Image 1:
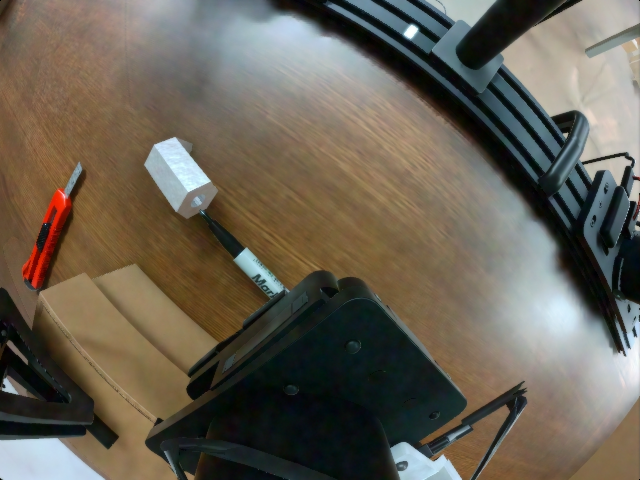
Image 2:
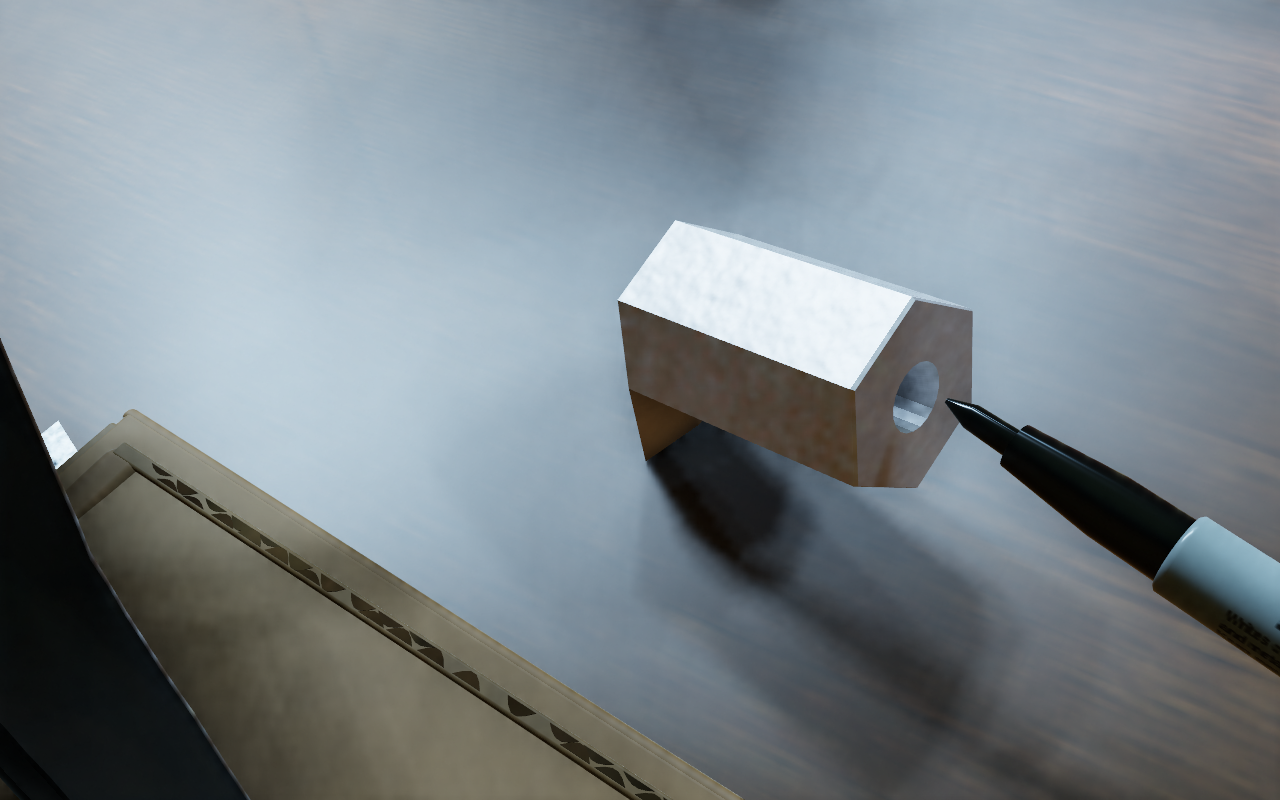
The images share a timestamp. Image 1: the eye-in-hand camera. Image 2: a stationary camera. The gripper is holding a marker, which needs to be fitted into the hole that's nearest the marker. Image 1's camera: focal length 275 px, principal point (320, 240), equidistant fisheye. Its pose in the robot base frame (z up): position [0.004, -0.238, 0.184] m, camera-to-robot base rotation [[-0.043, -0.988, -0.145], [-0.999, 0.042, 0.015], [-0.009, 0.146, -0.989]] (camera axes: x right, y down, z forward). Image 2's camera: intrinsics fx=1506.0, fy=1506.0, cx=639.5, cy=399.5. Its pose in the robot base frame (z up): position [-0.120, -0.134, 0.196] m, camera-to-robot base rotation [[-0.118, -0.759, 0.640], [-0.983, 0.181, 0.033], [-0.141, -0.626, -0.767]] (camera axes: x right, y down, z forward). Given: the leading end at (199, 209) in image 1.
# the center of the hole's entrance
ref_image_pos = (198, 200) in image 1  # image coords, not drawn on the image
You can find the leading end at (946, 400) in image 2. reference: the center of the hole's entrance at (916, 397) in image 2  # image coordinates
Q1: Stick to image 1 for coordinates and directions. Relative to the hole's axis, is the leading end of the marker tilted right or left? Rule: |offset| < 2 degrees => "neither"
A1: left
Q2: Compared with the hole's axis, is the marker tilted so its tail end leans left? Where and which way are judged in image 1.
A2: no
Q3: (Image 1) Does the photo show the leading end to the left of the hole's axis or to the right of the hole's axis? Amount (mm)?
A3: 2.4 mm left
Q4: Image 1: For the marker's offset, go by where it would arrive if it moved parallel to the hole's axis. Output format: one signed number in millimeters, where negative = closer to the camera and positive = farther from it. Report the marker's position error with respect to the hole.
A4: -2.7
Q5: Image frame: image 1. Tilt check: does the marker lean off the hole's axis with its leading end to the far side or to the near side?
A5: near side
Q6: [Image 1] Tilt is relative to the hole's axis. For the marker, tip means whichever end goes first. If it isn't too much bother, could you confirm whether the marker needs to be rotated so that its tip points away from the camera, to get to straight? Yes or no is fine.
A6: Yes
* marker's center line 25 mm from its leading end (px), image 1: (228, 241)
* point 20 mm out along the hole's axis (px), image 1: (216, 224)
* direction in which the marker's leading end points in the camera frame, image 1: [-0.66, -0.73, -0.19]
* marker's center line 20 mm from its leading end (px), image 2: (1073, 484)
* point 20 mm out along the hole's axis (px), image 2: (1042, 444)
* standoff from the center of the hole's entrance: 6.5 mm
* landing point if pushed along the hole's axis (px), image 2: (906, 385)
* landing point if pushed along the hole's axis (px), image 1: (193, 201)
